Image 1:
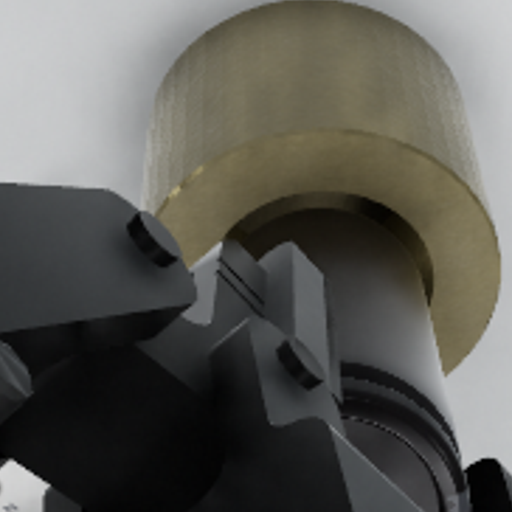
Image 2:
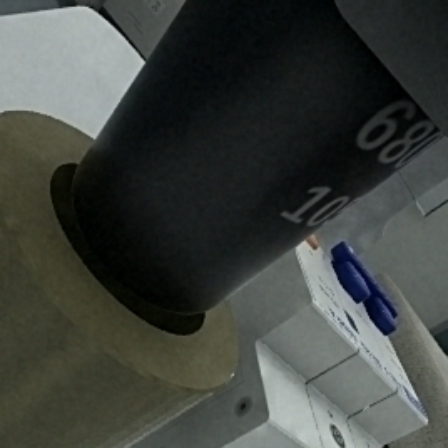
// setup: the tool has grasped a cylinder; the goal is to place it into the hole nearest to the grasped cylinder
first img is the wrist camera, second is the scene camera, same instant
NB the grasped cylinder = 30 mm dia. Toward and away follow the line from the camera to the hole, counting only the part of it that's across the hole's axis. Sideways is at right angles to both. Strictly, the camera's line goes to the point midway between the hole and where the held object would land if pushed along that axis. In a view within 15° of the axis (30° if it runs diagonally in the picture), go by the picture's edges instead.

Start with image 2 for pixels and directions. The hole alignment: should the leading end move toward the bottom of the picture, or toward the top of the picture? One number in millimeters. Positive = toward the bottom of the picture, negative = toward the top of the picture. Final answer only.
-0.2

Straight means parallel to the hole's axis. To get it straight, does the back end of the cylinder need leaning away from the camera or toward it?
Away from the camera

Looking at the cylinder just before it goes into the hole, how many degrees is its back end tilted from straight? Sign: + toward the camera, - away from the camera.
+16°
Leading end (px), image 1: (320, 304)
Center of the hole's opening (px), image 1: (320, 286)
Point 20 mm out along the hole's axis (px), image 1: (327, 375)
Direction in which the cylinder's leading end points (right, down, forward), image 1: [-0.06, -0.26, 0.96]
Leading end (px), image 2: (156, 233)
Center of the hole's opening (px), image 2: (137, 249)
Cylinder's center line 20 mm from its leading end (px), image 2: (239, 146)
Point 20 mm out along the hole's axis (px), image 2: (230, 165)
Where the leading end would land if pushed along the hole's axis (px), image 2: (138, 250)
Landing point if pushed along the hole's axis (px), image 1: (318, 286)
